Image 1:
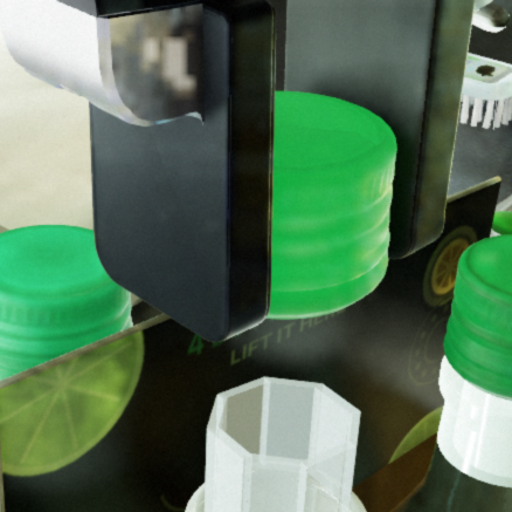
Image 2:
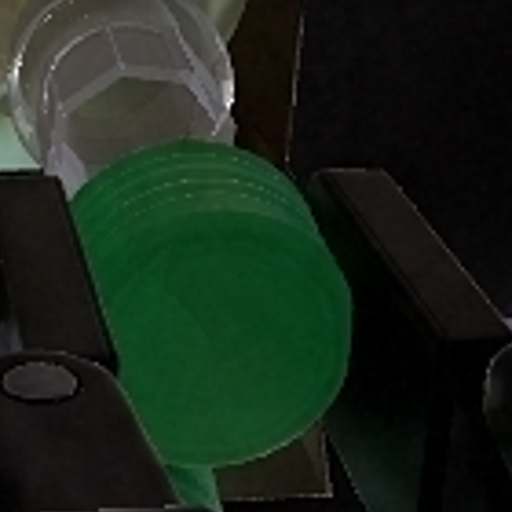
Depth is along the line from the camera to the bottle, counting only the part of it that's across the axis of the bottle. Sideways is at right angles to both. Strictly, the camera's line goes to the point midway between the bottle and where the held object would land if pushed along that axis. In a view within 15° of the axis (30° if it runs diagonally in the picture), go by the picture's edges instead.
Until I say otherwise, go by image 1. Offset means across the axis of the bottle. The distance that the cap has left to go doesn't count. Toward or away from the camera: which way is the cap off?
Away from the camera

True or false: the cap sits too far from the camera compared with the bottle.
True

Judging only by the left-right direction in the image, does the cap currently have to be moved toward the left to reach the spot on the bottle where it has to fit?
No

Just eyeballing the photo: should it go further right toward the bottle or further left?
It should go further right.

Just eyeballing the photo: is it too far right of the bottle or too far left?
It's too far left.
